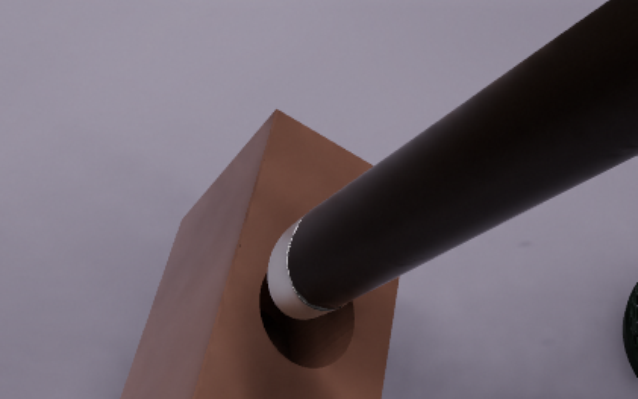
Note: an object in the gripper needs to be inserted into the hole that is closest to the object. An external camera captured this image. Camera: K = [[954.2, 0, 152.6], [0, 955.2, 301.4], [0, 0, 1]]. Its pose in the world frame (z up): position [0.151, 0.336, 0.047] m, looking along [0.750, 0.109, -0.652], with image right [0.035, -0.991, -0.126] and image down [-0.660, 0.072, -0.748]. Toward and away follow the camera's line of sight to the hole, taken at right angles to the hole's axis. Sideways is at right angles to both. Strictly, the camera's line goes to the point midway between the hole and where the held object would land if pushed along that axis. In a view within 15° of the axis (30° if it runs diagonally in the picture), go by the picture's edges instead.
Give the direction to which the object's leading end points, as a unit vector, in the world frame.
[0.48, 0.47, -0.74]
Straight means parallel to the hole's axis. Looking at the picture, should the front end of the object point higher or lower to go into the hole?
lower
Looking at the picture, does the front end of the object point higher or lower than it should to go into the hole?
higher
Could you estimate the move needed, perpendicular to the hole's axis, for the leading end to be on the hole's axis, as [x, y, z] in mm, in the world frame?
[2.9, -7.8, -4.3]
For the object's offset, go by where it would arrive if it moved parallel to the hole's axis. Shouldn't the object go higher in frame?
No
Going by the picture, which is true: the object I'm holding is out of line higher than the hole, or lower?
higher
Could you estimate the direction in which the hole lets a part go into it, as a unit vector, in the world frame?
[0.28, 0.54, -0.80]
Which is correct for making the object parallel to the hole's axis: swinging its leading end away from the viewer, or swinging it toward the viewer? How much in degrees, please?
11° toward
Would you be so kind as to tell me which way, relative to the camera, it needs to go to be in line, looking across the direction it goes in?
Away from the camera
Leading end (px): [300, 273]
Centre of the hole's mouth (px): [307, 308]
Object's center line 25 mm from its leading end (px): [384, 222]
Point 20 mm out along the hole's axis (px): [373, 255]
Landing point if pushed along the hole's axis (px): [264, 305]
